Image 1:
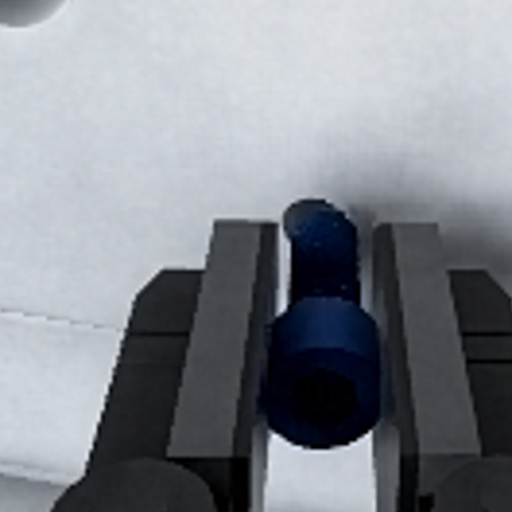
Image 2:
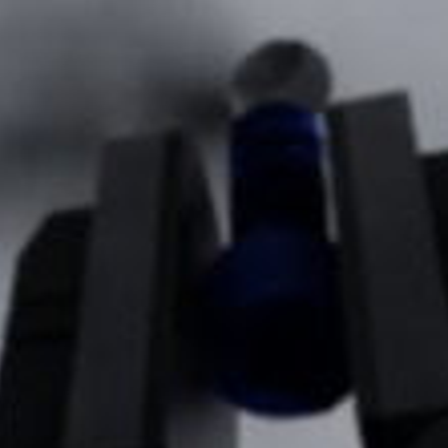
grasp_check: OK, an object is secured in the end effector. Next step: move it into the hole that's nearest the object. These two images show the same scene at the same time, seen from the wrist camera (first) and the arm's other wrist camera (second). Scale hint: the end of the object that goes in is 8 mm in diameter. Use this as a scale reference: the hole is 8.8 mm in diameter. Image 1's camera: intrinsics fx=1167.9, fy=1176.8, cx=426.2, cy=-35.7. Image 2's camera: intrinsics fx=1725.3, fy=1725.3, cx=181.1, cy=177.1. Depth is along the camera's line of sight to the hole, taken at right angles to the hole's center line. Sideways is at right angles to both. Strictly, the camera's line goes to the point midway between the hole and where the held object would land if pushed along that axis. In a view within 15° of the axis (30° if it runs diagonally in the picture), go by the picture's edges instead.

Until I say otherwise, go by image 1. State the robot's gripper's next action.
Tilt the object's tail end 10.4° to the left and 11.5° away from the viewer, pivoting on its leading end. Shift the object 1.3 mm to the left and 2.9 mm away from the viewer. Then push it straight in.
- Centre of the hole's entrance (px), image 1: [317, 228]
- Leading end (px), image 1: [325, 237]
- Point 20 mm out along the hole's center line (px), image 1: [273, 348]
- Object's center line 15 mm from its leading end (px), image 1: [324, 315]
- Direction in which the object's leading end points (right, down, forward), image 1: [-0.08, -0.34, 0.94]
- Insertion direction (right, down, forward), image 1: [0.16, -0.46, 0.88]
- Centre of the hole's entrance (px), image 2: [281, 88]
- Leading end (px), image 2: [275, 138]
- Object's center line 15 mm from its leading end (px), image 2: [280, 247]
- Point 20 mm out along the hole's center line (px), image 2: [338, 186]
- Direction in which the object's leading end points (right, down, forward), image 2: [0.02, -0.60, 0.80]
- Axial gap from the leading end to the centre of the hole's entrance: 4.2 mm
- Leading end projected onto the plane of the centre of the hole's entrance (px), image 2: [265, 119]
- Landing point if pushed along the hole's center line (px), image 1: [333, 215]
